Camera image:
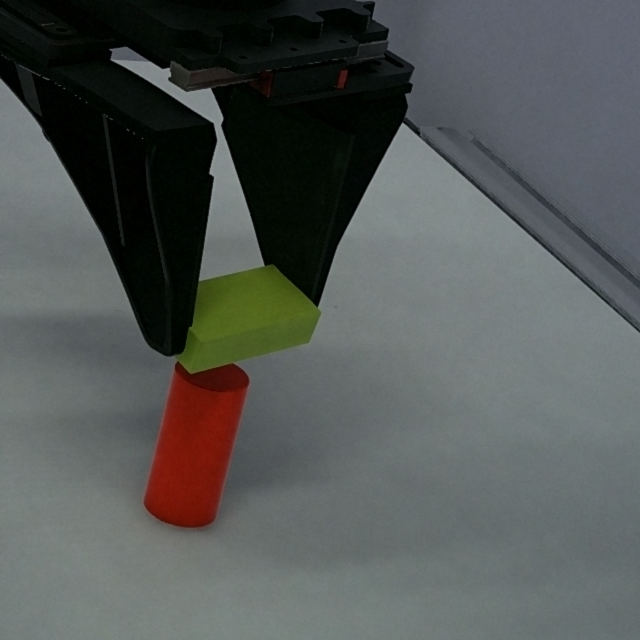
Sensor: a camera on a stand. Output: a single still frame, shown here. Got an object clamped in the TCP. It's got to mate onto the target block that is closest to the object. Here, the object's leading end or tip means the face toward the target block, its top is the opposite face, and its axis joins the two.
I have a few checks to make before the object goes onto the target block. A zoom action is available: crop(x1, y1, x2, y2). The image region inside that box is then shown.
crop(80, 220, 310, 450)
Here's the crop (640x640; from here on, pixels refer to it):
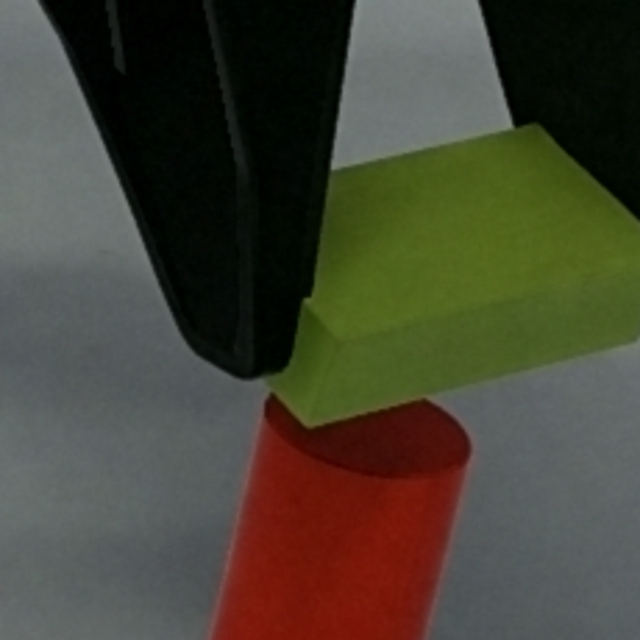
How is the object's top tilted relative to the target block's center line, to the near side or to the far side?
Near side
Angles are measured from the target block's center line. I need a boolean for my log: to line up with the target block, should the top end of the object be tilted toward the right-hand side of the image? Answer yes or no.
no
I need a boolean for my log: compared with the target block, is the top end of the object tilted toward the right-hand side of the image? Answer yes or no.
yes
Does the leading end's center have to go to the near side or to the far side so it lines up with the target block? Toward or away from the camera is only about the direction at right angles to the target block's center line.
Far side
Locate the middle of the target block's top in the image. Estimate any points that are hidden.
(368, 424)
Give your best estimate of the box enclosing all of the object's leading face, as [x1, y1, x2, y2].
[173, 208, 638, 429]
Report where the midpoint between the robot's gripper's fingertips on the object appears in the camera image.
(373, 260)
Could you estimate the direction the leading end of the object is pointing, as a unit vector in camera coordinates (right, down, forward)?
[-0.32, 0.77, 0.56]
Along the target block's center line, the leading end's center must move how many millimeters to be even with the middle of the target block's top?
15 mm
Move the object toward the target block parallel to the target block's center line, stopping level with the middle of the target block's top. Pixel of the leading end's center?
(380, 434)
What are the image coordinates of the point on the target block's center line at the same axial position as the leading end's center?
(397, 305)
